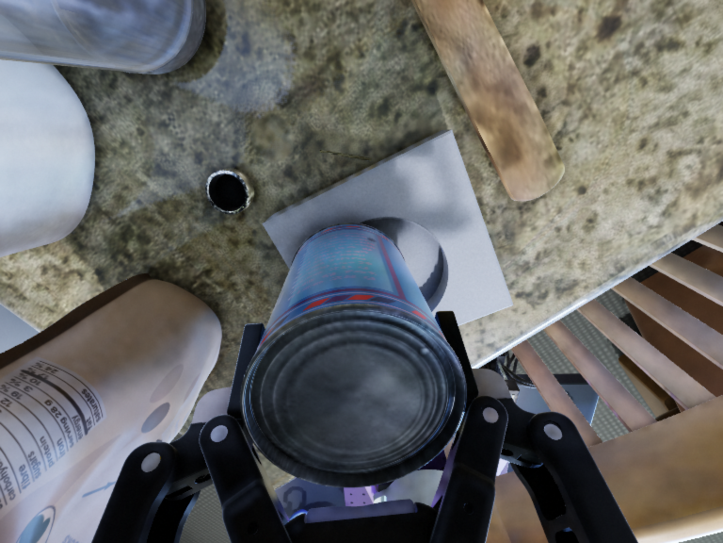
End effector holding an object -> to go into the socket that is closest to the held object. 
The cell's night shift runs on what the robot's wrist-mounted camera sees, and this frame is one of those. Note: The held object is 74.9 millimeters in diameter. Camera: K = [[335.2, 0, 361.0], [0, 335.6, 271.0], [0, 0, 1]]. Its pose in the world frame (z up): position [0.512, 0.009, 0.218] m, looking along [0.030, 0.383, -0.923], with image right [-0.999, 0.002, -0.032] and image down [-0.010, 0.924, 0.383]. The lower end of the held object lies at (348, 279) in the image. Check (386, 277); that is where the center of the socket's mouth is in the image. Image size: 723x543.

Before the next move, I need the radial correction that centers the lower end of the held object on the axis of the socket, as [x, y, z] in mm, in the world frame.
[-24.0, -0.3, 0.0]

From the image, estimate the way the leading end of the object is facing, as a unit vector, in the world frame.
[0.09, 0.03, -1.00]

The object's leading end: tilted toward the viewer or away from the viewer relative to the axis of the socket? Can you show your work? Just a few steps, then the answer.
Leading end at (348, 279)
50 mm back along its center line: (350, 318)
If it were straight, that would be at (342, 320)
The difference has a component of 2.4 px toward the viewer
At about 1.73 px/mm, that's 2.4 / 1.73 = 1.4 mm
Its tail end leans asin(1.4 / 50) = 2° that way, so its leading end points away from the viewer
=> away

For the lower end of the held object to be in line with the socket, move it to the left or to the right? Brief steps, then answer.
Leading end at (348, 279), socket at (386, 277)
Gap along the axis ≈ 3.5 mm
Pushed straight in, it lands at (349, 277)
Its miss has a component of 36.9 px to the left
Scale that way ≈ 1.54 px/mm
Offset = 36.9 / 1.54 = 24.0 mm
=> right

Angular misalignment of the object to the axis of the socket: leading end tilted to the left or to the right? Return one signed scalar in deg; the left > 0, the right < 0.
5

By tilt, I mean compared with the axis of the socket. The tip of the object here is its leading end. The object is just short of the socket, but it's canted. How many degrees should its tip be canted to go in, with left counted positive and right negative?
-5°
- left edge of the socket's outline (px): (324, 275)
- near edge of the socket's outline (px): (389, 216)
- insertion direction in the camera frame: [0.03, -0.38, 0.92]
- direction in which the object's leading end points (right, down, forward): [-0.05, -0.36, 0.93]
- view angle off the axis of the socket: 24°
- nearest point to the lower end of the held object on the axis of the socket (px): (386, 279)
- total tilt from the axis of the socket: 5°
